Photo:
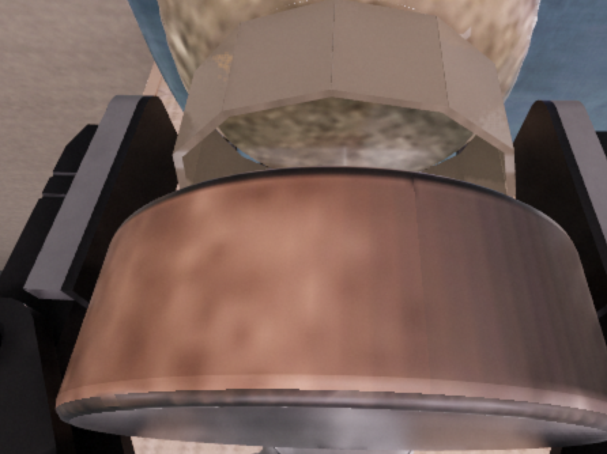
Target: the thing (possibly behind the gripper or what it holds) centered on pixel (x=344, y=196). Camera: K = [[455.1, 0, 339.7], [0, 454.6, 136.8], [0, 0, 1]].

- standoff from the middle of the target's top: 15 mm
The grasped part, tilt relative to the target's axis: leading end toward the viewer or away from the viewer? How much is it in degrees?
away, 3.2°
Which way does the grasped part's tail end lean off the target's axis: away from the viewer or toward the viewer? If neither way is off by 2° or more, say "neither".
toward
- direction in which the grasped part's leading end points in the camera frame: [0.02, -0.80, 0.60]
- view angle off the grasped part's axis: 70.5°
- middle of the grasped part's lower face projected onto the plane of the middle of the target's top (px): (344, 189)
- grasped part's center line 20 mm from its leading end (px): (339, 434)
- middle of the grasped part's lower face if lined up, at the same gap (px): (342, 283)
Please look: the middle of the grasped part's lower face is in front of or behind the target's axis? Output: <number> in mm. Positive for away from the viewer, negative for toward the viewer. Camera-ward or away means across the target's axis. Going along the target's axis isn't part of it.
-3
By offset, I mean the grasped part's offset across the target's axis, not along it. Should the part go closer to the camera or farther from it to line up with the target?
Farther
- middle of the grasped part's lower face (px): (342, 278)
